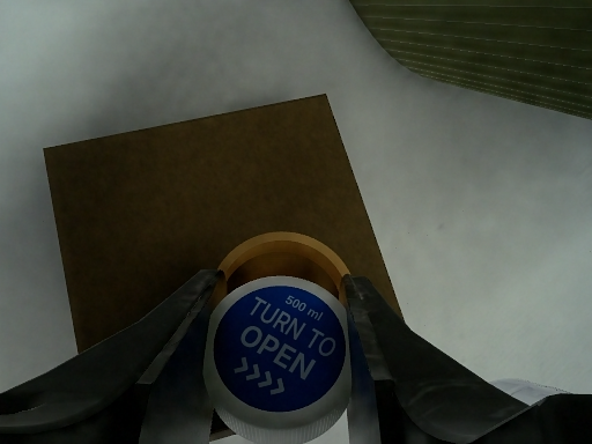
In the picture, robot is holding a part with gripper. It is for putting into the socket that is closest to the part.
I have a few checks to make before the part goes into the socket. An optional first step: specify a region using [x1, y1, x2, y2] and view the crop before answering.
[110, 134, 420, 444]
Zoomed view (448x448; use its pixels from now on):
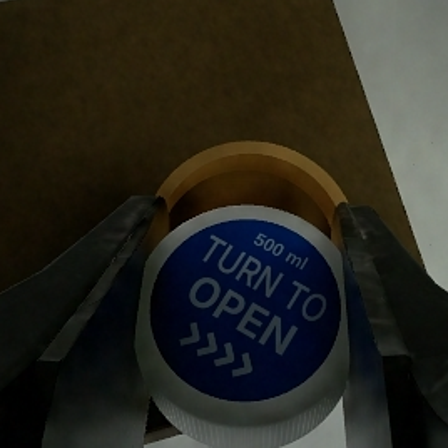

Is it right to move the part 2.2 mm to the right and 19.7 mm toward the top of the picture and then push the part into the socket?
Not yet. Tilt the part's back end 5.4° to the right and 9.4° toward the bottom of the picture, pivoting on its leading end. Then make that move, and slide it straight in.
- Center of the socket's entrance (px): (252, 242)
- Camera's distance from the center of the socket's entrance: 16.2 cm
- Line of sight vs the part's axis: 18.2°
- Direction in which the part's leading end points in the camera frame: [0.00, 0.51, 0.86]
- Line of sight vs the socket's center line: 15.3°
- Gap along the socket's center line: 19.4 mm
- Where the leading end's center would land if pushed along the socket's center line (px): (237, 361)
